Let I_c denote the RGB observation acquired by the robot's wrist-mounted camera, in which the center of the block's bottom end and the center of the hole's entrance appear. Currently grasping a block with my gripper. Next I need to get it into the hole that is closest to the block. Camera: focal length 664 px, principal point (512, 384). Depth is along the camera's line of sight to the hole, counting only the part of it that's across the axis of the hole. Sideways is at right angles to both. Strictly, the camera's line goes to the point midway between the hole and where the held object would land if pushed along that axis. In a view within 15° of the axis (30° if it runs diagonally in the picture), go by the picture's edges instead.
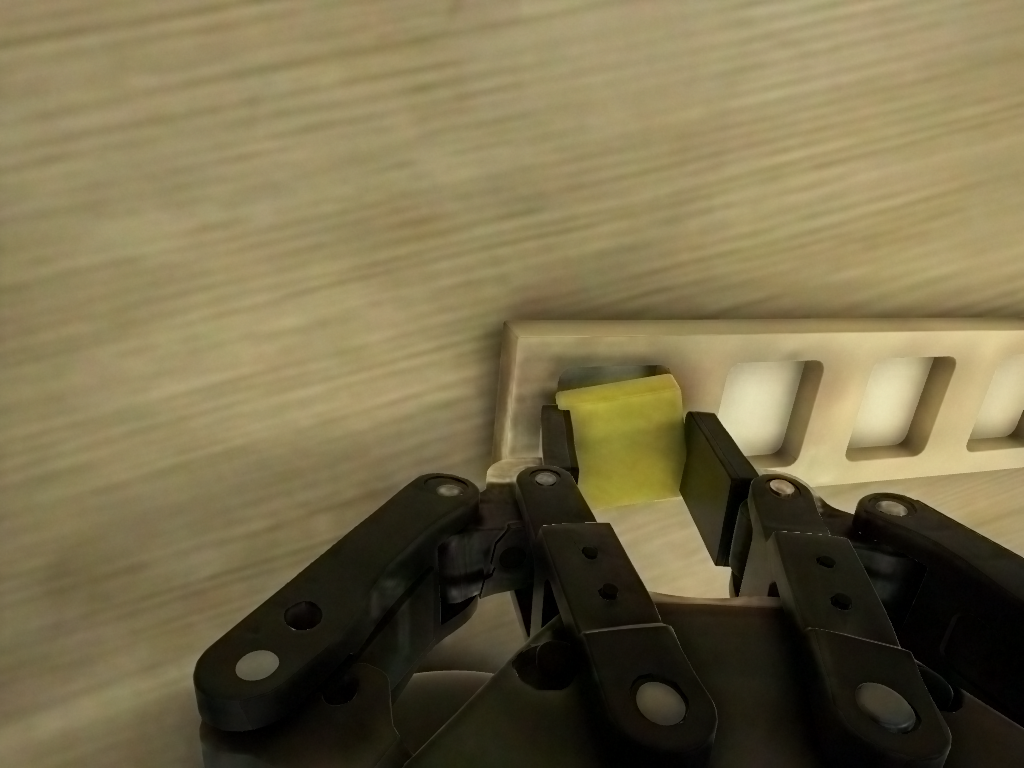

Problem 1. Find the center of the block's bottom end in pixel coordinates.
(619, 434)
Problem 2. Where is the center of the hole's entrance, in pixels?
(608, 426)
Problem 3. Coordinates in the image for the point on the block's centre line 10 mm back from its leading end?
(625, 452)
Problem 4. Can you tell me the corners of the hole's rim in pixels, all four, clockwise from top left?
(560, 367), (674, 364), (651, 478), (544, 486)
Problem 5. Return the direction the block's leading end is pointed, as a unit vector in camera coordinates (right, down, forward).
[0.00, -0.38, 0.92]
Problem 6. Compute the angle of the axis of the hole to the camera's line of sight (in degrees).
37 deg
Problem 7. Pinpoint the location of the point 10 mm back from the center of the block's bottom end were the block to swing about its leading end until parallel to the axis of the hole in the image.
(636, 452)
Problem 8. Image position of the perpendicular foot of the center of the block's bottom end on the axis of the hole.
(620, 439)
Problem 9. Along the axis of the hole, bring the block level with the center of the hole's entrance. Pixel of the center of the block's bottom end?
(608, 421)
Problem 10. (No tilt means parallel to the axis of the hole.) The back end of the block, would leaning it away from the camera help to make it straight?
Yes
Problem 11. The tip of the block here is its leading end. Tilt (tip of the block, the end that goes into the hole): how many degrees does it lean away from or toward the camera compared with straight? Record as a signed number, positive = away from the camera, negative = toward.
12°
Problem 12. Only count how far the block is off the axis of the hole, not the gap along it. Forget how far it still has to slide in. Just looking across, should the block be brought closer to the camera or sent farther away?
farther away
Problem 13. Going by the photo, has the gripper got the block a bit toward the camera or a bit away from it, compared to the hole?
A bit toward the camera, 1 mm.
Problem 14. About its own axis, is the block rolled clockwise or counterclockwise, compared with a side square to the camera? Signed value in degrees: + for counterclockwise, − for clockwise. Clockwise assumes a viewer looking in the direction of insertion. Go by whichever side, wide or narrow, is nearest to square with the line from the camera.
-9
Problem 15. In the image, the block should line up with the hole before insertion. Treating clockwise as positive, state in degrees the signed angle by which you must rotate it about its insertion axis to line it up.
+16°
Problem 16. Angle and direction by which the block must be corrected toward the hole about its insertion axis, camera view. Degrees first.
16° clockwise
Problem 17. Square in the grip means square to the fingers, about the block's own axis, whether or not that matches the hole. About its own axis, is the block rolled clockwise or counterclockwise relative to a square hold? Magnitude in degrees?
counterclockwise, 13 deg
